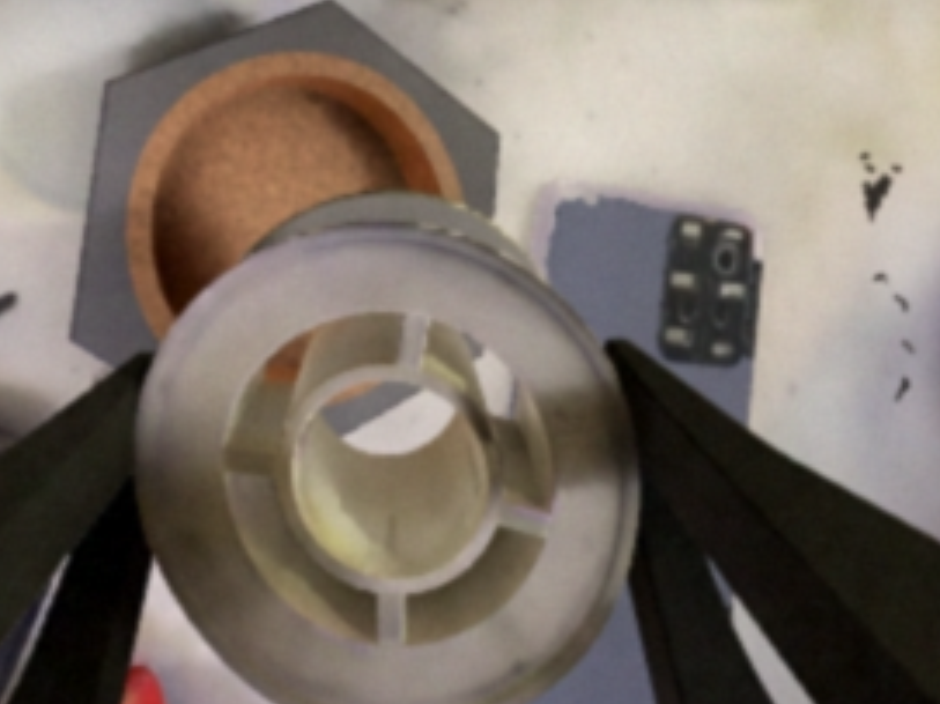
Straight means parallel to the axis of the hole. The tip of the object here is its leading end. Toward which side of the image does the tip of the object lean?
Right
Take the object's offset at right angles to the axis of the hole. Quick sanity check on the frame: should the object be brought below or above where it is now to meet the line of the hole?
Above
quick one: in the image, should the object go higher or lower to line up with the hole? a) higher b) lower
a
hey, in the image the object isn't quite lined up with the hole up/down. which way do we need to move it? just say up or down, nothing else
up
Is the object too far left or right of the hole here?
right
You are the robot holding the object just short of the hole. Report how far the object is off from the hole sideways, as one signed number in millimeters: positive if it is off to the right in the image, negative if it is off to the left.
+3.9 mm
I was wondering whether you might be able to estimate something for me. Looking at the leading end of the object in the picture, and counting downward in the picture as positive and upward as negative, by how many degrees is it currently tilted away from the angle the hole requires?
-5.1°
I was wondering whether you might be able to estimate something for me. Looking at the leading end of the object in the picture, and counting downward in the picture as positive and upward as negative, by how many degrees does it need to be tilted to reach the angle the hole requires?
+5.1°
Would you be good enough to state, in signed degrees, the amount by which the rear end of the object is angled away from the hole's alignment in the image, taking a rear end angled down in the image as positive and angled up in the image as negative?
+5.1°
